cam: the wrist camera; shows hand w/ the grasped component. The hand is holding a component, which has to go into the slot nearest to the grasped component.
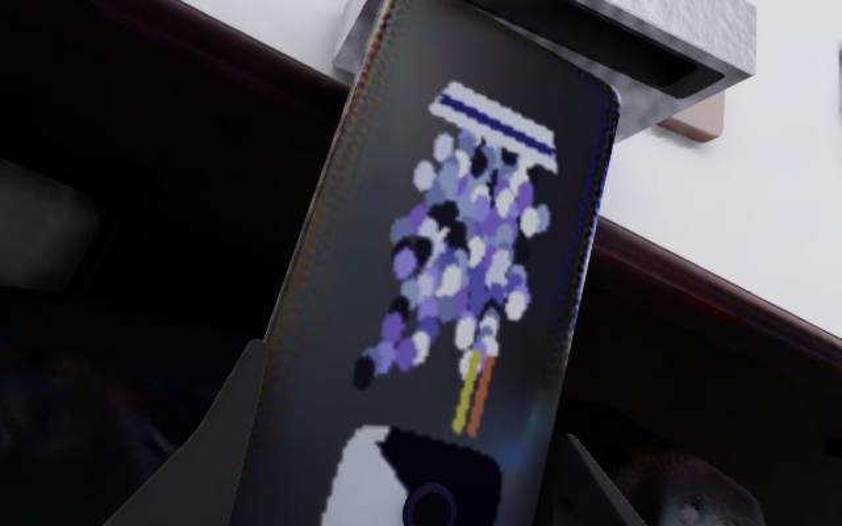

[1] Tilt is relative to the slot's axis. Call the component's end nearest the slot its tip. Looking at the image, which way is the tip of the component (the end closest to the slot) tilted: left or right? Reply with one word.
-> right

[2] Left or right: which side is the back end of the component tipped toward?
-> Left

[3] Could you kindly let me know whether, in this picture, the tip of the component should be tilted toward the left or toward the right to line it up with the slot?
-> The tip should be tilted toward the left.

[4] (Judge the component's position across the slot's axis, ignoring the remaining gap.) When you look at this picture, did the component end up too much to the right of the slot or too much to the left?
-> left

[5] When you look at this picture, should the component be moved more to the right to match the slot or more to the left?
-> right

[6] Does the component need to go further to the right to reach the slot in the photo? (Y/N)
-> Y
